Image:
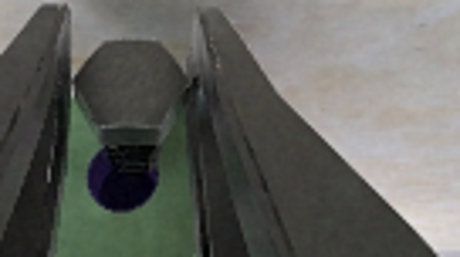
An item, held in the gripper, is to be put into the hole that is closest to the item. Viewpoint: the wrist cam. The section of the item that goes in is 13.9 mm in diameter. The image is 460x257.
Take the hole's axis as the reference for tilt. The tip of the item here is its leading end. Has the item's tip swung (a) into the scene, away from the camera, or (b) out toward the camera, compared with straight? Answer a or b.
b
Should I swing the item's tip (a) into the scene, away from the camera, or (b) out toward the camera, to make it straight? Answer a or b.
a
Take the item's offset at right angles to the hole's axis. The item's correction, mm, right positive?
-4.4 mm
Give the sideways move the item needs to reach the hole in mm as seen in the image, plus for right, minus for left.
-4.4 mm
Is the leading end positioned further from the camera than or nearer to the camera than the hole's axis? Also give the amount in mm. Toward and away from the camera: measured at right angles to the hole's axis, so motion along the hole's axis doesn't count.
4.6 mm further
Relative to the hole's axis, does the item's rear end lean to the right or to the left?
right
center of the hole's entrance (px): (122, 175)
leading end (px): (135, 152)
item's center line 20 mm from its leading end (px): (133, 113)
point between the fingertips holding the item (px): (131, 36)
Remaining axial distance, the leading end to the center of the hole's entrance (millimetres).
Hard to tell from this far: roughly 0 to 7 mm. A closer look would help.
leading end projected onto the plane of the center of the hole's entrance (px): (136, 154)
